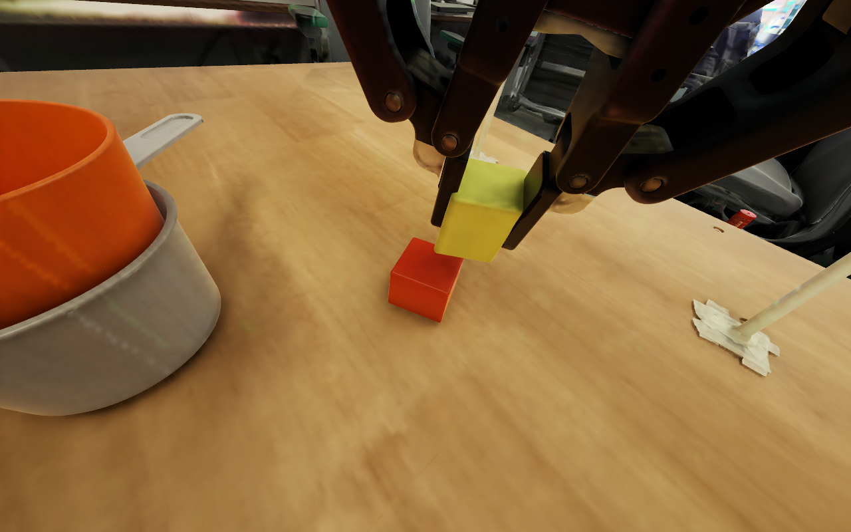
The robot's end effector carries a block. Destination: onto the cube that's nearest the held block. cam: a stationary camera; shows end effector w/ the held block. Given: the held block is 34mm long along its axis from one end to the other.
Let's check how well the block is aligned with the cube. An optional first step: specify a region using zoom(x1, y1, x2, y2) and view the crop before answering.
zoom(360, 150, 580, 370)
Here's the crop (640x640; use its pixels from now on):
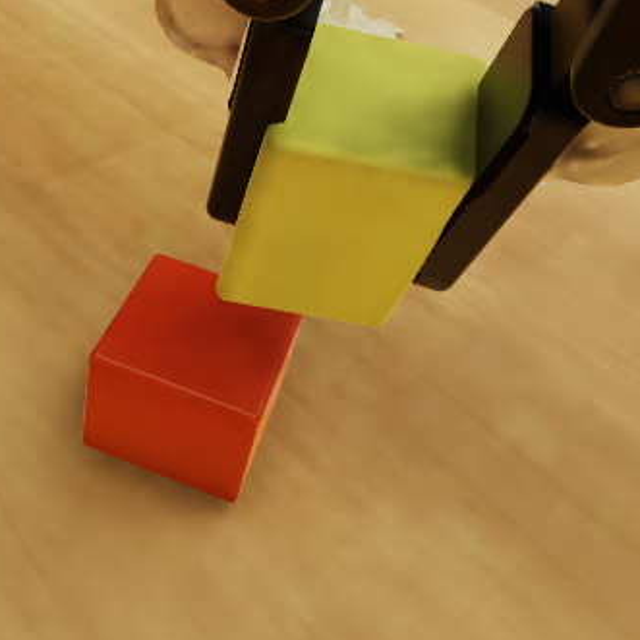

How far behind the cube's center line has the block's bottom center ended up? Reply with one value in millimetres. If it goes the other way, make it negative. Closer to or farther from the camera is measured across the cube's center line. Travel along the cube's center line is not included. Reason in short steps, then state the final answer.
Bottom at (312, 253), cube at (203, 326)
Gap along the axis ≈ 18.8 mm
Pushed straight on, it lands at (289, 327)
Its miss has a component of 19.4 px away from the viewer
Scale that way ≈ 3.75 px/mm
Offset = 19.4 / 3.75 = 5.2 mm
Answer: 5.2

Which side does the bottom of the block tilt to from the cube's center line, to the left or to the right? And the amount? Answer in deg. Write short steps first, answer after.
Bottom at (312, 253)
30 mm back along its center line: (375, 118)
If it were straight, that would be at (360, 97)
The difference has a component of 18.2 px to the right
At about 7.03 px/mm, that's 18.2 / 7.03 = 2.6 mm
Its top leans asin(2.6 / 30) = 5° that way, so its bottom points to the left
Answer: 5° left

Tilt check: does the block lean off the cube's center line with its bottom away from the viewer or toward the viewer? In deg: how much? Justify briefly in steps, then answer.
Bottom at (312, 253)
30 mm back along its center line: (375, 118)
If it were straight, that would be at (360, 97)
The difference has a component of 14.9 px toward the viewer
At about 3.49 px/mm, that's 14.9 / 3.49 = 4.3 mm
Its top leans asin(4.3 / 30) = 8° that way, so its bottom points away from the viewer
Answer: 8° away

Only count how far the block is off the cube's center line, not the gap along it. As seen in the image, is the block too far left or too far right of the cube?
Too far right

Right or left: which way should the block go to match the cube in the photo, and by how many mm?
Left, 15.7 mm

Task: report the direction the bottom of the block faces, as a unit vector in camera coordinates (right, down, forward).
[-0.17, 0.55, 0.82]

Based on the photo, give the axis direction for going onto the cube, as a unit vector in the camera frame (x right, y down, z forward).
[-0.12, 0.67, 0.73]

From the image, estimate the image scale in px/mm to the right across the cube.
5.3
